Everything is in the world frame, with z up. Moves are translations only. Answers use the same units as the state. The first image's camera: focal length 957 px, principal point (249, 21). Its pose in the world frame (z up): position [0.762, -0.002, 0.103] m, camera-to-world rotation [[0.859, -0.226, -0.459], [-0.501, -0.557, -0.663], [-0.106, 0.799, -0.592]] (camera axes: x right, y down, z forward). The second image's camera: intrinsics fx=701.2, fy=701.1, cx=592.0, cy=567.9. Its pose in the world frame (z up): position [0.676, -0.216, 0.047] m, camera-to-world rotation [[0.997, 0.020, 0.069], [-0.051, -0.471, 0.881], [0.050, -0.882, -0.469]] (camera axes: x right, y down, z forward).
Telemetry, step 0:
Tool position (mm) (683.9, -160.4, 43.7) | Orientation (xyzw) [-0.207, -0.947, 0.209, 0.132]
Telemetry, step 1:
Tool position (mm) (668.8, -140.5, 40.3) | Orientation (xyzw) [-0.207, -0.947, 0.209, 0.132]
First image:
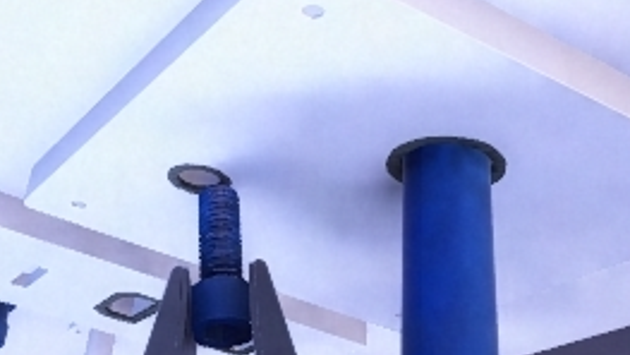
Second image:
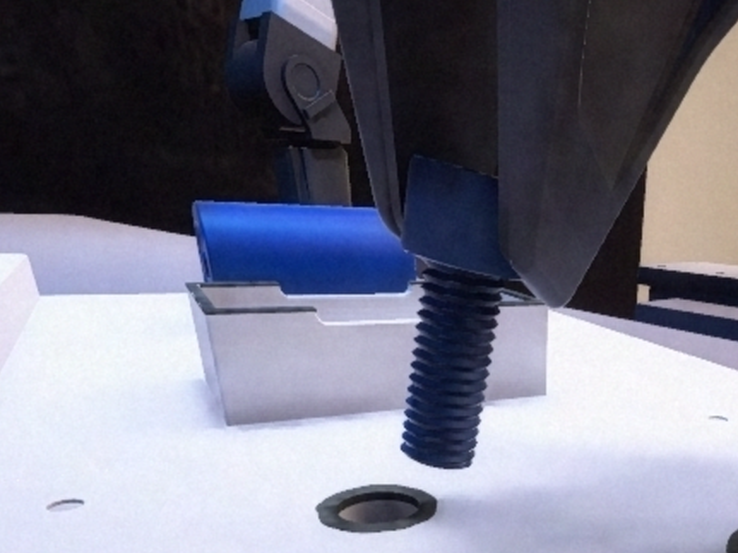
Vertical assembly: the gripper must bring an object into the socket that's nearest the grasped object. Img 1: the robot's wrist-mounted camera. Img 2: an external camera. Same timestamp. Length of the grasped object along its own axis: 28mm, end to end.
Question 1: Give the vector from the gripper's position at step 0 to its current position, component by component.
(-15.1, 19.9, -3.4)

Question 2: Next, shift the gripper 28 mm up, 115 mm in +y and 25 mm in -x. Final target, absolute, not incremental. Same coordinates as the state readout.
(643.8, -25.5, 68.3)

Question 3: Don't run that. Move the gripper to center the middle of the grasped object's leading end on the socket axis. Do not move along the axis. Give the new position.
(662.3, -142.1, 40.3)

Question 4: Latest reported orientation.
[-0.207, -0.947, 0.209, 0.132]
